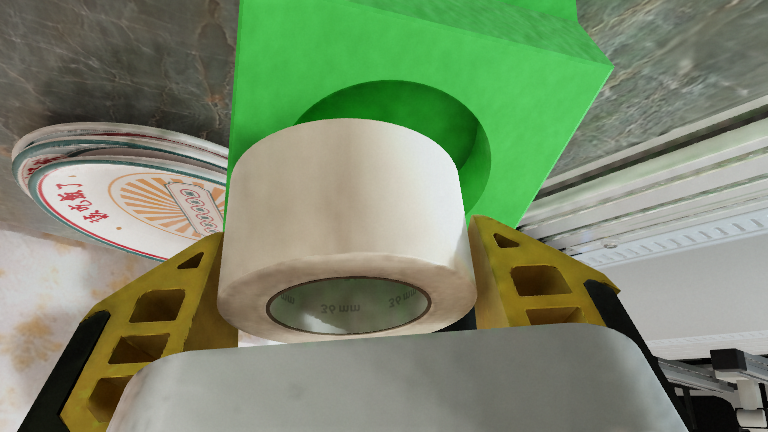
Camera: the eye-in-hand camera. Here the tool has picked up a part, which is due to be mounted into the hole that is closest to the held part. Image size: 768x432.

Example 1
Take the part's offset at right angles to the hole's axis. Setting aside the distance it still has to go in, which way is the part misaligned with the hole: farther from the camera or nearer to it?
Nearer

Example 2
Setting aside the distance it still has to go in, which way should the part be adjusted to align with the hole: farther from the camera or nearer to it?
Farther

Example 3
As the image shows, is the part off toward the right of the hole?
No

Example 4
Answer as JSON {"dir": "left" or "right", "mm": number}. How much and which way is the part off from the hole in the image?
{"dir": "left", "mm": 12.4}

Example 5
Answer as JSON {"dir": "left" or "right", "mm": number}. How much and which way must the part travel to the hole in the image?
{"dir": "right", "mm": 12.4}

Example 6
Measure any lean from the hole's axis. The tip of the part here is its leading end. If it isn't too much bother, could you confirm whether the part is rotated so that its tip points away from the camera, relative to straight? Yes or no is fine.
No

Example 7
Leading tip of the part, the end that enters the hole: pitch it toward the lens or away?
Away
